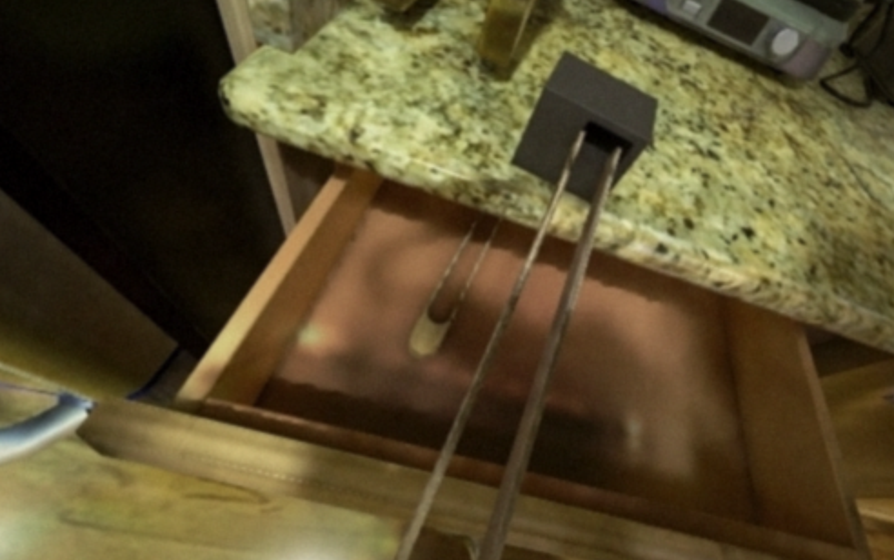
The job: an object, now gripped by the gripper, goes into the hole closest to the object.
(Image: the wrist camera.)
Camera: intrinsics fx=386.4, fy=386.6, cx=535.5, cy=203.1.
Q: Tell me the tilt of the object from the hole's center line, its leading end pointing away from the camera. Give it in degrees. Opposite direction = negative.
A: -1
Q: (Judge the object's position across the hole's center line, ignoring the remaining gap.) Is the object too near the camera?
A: No
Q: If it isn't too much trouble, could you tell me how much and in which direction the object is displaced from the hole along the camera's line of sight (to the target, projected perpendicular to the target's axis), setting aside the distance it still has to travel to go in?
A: 2 mm away from the camera
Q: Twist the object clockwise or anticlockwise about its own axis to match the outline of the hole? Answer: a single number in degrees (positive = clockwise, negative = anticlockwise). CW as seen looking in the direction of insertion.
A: 3
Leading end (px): (595, 149)
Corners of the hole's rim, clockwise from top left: (588, 120), (634, 143), (614, 169), (572, 147)
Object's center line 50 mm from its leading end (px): (573, 210)
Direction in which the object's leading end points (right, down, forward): [0.32, -0.69, 0.65]
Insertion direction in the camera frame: [0.30, -0.69, 0.66]
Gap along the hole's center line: 2 mm
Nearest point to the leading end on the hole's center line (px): (601, 148)
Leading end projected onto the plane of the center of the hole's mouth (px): (596, 147)
